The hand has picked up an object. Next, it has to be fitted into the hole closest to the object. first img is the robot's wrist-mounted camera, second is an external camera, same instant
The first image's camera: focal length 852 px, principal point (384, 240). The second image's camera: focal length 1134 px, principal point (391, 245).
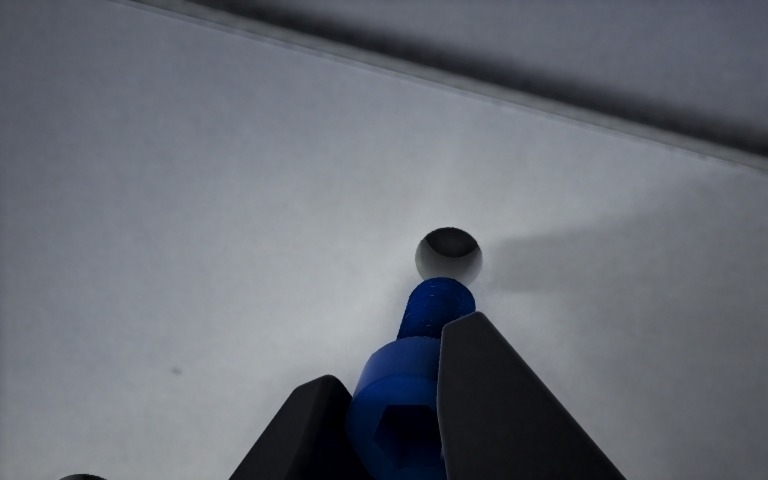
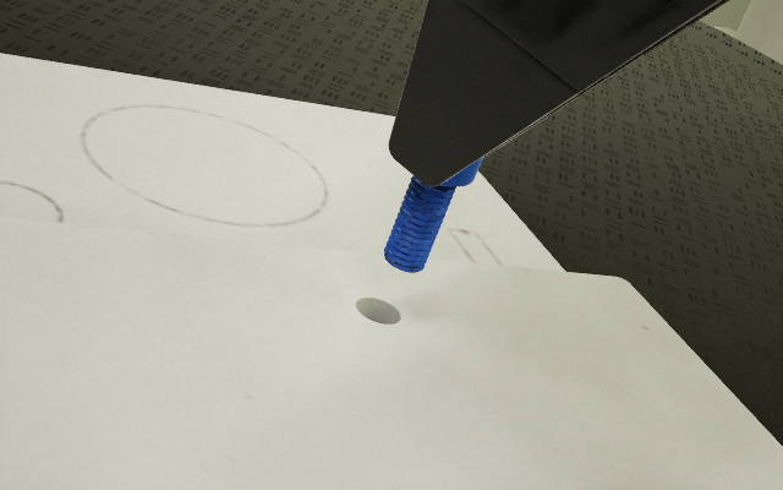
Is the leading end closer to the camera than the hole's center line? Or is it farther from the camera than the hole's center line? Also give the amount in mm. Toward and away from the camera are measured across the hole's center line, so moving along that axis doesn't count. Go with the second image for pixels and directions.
closer, 1.2 mm
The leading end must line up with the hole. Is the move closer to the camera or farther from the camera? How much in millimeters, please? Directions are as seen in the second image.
farther, 1.2 mm
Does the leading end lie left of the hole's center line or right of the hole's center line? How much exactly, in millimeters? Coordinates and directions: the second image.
right, 1.1 mm
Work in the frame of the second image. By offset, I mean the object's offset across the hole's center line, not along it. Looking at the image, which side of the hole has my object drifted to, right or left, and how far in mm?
Right, 1.1 mm
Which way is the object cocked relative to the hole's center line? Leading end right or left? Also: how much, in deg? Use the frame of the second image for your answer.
left, 1°
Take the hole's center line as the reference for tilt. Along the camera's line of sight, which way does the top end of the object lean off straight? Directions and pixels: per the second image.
Toward the camera
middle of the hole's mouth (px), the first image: (448, 259)
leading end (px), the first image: (442, 305)
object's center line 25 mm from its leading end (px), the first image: (417, 417)
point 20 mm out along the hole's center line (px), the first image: (439, 316)
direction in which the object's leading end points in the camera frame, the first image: [0.16, -0.36, 0.92]
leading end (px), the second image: (403, 259)
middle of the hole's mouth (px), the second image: (378, 310)
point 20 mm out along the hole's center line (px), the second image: (411, 221)
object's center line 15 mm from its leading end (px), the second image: (429, 192)
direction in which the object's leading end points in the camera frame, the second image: [-0.31, 0.81, 0.49]
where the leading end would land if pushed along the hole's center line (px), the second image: (382, 315)
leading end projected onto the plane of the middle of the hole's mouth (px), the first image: (447, 271)
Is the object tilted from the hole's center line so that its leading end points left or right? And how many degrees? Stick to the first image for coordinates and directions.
right, 2°
